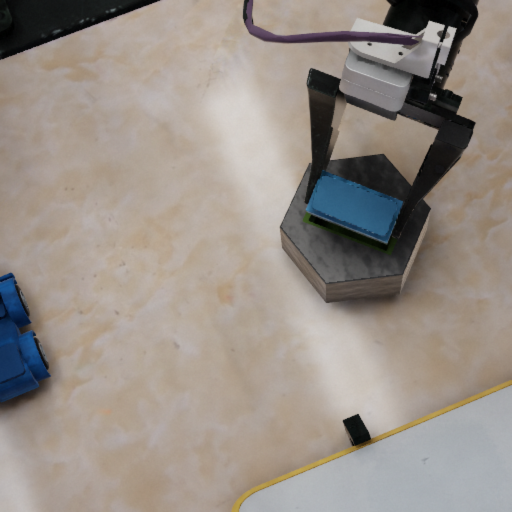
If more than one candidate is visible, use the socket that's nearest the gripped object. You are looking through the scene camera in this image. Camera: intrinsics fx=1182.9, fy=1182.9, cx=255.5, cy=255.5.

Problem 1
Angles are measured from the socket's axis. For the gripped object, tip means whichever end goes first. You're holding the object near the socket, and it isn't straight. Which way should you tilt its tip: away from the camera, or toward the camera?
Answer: toward

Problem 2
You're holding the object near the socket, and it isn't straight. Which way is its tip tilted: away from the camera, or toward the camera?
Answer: away

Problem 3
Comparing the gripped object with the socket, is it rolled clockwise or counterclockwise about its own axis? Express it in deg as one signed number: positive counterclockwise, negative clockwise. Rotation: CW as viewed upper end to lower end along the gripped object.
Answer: 0

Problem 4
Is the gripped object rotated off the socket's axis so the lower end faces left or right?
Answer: Right

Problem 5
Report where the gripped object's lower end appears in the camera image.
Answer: (355, 209)

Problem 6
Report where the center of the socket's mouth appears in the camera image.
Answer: (355, 217)

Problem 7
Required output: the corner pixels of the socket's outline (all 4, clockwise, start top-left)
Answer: (324, 184), (402, 214), (386, 250), (308, 220)

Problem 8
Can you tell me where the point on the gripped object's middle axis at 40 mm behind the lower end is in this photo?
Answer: (354, 205)

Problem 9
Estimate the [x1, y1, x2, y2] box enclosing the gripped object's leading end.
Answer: [308, 175, 402, 244]

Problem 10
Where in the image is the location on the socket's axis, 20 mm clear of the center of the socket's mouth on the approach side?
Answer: (355, 207)

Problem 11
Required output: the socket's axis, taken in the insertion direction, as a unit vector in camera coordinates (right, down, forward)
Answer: [0.06, 0.34, 0.94]

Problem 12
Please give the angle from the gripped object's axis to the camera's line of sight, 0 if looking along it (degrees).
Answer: 5°

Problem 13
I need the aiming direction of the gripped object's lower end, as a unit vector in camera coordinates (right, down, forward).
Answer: [0.11, 0.04, 0.99]

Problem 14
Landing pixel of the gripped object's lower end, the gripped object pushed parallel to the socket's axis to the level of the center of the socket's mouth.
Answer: (355, 215)
